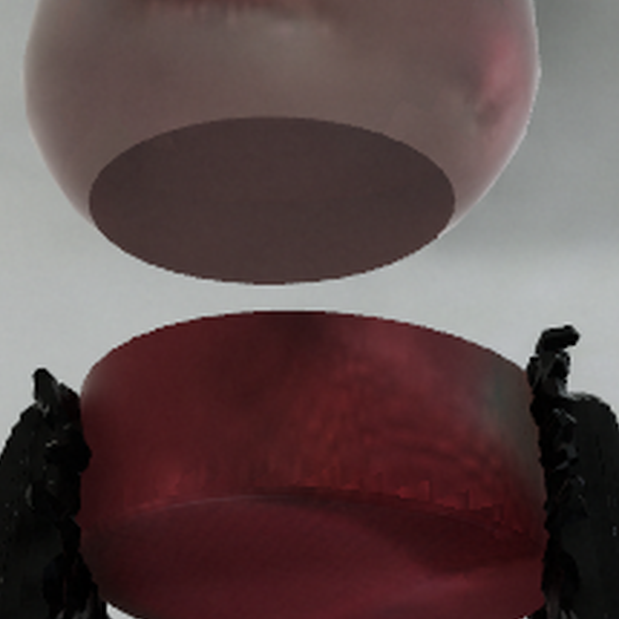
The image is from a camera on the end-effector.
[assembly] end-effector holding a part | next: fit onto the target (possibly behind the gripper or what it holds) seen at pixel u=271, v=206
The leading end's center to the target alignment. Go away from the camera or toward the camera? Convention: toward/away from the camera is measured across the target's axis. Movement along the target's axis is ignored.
Toward
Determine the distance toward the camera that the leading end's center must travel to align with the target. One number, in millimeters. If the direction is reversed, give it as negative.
+6
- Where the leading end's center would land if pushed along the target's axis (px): (317, 252)
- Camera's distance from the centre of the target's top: 12.4 cm
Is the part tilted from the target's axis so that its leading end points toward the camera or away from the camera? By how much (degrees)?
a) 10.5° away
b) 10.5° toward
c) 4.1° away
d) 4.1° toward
d
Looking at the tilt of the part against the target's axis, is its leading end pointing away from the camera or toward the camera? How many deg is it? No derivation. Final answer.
Toward, 4.1°
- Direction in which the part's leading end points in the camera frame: [0.05, -0.87, 0.49]
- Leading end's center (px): (313, 412)
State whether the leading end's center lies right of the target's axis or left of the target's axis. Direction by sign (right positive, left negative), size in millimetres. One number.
+4
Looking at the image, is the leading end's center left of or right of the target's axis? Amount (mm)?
Right, 4 mm
